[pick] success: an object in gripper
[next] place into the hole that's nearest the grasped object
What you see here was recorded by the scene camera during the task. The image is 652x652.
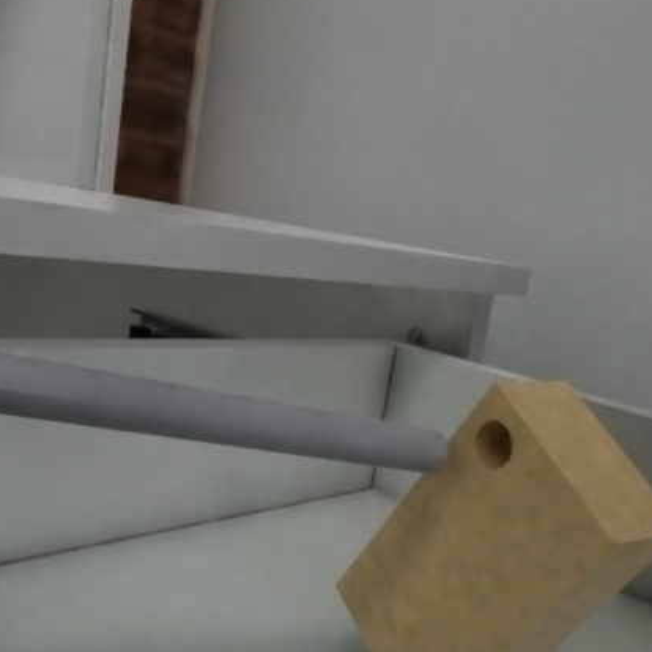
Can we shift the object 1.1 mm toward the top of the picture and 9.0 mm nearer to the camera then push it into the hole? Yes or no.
No. Tilt the object's tail end 10° toward the bottom of the picture and 4° nearer to the camera, pivoting on its leading end. Then make that move, and guide it straight in.
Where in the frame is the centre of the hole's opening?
(493, 444)
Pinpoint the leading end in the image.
(436, 452)
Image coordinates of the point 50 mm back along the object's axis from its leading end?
(261, 424)
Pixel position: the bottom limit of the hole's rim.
(495, 469)
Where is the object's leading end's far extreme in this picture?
(423, 453)
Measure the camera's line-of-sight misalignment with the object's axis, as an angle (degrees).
50°
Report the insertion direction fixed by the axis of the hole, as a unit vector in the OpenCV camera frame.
[0.76, -0.01, 0.65]
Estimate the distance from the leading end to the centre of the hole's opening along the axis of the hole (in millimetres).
11.2 mm
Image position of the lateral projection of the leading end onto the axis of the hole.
(462, 446)
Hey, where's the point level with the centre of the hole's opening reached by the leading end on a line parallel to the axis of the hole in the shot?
(467, 450)
